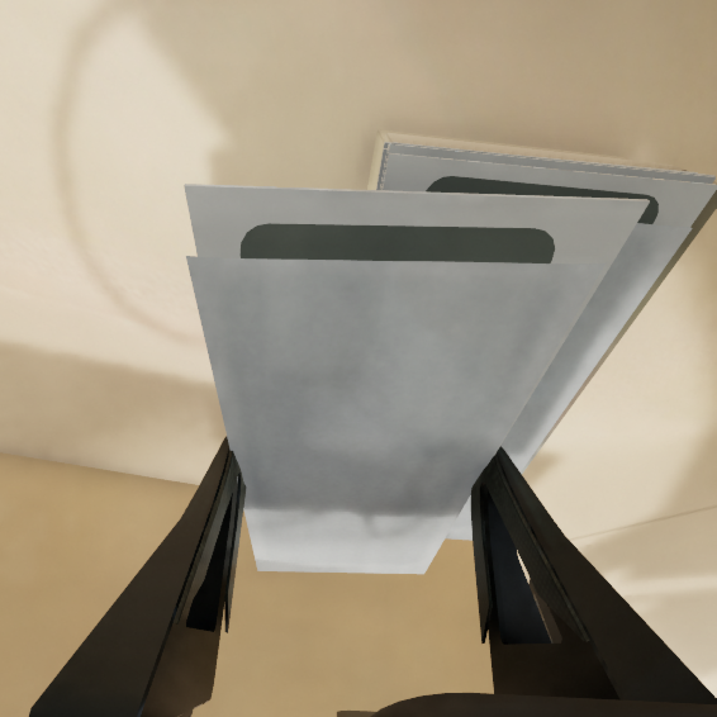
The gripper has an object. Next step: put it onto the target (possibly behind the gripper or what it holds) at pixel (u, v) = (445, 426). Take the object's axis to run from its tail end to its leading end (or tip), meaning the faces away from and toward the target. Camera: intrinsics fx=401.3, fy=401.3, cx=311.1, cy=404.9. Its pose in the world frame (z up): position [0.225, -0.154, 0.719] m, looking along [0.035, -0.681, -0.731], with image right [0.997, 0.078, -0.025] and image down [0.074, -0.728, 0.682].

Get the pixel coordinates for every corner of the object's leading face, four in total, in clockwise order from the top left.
(184, 183), (648, 199), (422, 570), (257, 566)
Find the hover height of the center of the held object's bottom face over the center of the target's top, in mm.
26
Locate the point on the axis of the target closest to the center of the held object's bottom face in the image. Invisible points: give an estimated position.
(462, 481)
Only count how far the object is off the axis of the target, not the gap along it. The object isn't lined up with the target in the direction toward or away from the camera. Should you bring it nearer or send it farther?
Farther
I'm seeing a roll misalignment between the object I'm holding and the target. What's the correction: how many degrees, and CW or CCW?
3° CW
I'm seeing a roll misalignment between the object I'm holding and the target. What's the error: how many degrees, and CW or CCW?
3° CCW
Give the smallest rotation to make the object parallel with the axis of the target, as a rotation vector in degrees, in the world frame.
[-4, -1, 0]
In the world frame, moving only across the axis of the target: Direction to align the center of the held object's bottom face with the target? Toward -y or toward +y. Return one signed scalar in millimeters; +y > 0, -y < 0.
-3
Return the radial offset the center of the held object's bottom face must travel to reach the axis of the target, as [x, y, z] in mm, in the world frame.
[36.2, -2.6, 0.0]
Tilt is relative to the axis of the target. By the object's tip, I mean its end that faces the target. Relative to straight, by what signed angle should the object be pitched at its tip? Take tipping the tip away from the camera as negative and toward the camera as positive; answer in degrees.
-4°
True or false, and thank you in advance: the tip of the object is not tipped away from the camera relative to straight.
True
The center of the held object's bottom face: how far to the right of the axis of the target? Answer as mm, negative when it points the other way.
-33
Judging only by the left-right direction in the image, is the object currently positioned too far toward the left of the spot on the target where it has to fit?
Yes
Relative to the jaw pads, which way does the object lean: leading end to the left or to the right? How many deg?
Hard to tell from this view: probably between 11 degrees left and 36 degrees right. I'd look again from closer, or from another side.
